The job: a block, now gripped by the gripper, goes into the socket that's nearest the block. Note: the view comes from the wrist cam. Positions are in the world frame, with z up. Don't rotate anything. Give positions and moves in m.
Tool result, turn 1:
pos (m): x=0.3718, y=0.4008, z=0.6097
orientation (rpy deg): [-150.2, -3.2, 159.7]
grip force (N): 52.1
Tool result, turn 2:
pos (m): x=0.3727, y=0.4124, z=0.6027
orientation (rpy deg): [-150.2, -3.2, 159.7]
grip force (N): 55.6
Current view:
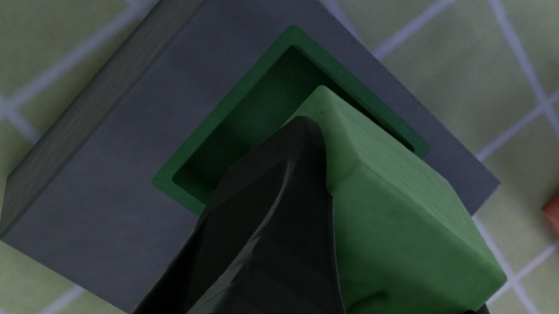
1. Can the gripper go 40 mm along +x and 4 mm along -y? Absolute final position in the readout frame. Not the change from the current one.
x=0.4127, y=0.4084, z=0.6027
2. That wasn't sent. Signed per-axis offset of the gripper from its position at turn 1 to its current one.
x=0.0009, y=0.0116, z=-0.0070
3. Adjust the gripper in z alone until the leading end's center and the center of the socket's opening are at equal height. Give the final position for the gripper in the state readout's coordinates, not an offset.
x=0.3727, y=0.4124, z=0.5809
